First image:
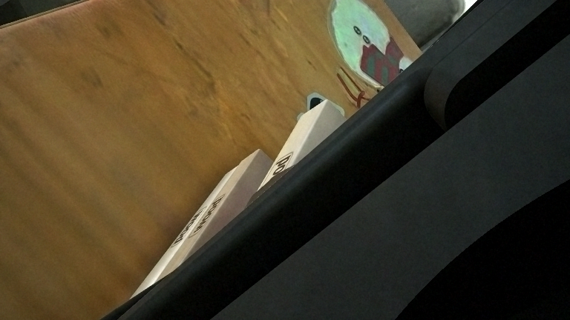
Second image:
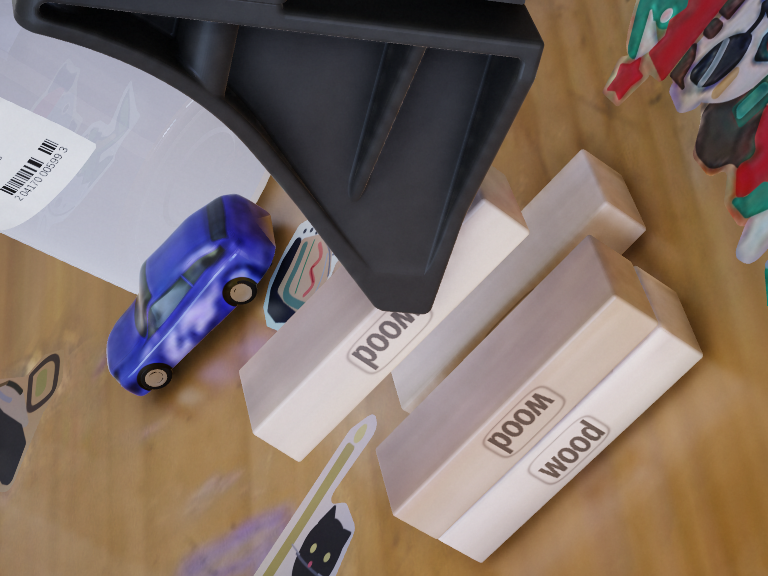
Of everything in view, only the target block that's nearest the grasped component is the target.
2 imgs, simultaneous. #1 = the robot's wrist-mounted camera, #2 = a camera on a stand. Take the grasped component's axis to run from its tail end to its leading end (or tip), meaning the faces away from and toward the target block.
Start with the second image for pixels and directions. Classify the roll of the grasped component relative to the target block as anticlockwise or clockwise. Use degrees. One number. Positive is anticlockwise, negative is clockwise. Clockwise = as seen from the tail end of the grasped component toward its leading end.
2
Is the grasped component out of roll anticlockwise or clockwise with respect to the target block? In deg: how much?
anticlockwise, 2°
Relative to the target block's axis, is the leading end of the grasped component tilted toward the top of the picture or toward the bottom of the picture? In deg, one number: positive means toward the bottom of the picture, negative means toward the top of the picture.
2
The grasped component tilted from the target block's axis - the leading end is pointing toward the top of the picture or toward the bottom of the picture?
down
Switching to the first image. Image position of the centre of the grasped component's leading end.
(286, 209)
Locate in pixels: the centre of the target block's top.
(241, 231)
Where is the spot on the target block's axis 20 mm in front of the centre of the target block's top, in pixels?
(273, 214)
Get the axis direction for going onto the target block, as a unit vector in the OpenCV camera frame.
[-0.62, 0.39, 0.68]
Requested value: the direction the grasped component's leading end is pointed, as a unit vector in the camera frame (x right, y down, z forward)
[-0.62, 0.35, 0.70]
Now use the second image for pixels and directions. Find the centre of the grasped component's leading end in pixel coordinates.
(403, 320)
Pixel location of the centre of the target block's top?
(489, 374)
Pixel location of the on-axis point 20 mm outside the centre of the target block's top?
(425, 335)
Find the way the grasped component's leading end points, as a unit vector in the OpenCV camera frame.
[0.72, 0.49, 0.49]
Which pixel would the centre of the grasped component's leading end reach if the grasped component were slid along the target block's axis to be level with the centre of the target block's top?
(490, 373)
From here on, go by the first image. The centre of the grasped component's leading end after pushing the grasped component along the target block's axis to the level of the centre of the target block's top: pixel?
(241, 232)
